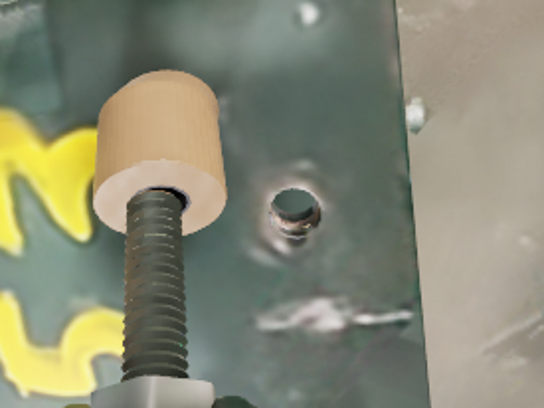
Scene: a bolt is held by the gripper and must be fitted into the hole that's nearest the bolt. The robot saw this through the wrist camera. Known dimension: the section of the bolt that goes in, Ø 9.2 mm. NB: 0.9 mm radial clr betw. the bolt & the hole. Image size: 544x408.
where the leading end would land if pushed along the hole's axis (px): (152, 149)
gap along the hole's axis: 12 mm
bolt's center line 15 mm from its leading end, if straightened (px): (155, 288)
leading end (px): (153, 203)
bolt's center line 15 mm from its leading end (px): (154, 289)
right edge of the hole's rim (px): (187, 202)
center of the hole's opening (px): (160, 203)
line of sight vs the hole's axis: 56°
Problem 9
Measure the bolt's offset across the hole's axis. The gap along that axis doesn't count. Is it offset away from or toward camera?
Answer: Toward
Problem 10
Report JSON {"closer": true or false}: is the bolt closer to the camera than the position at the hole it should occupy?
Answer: {"closer": true}
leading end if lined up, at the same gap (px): (161, 255)
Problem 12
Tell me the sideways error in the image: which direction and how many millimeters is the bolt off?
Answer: Left, 1 mm
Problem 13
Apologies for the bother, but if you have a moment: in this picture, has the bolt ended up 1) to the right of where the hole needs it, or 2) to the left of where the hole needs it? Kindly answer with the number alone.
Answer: 2
